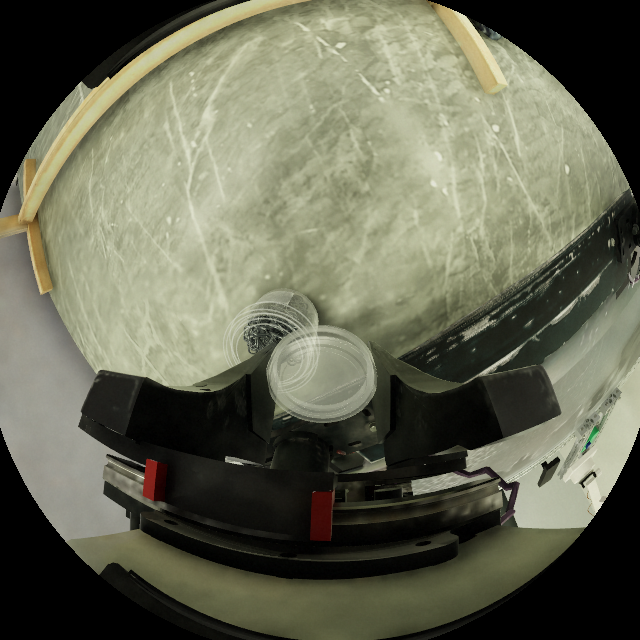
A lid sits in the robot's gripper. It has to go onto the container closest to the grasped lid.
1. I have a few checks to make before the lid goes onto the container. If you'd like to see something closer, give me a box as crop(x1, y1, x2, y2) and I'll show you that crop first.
crop(200, 190, 480, 470)
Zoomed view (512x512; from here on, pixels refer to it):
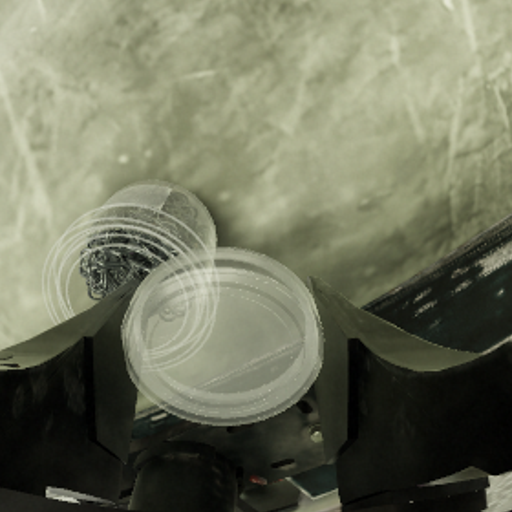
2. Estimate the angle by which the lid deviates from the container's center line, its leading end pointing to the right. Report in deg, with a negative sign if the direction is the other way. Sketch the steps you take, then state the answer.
Leading end at (222, 333)
10 mm back along its center line: (221, 353)
If it were straight, that would be at (221, 353)
The difference has a component of 0.3 px to the right
At about 3.47 px/mm, that's 0.3 / 3.47 = 0.1 mm
Its tail end leans asin(0.1 / 10) = 1° that way, so its leading end points to the left
=> -1
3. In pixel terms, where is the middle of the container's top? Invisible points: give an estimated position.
(124, 303)
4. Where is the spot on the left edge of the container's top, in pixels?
(55, 282)
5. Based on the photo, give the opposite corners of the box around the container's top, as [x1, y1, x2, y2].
[55, 234, 199, 361]
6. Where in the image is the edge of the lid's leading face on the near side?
(252, 249)
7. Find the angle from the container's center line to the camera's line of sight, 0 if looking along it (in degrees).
36
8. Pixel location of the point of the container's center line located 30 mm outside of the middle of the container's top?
(97, 362)
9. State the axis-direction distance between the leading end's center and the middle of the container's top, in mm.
7.0
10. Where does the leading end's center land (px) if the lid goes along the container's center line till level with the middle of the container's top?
(223, 320)
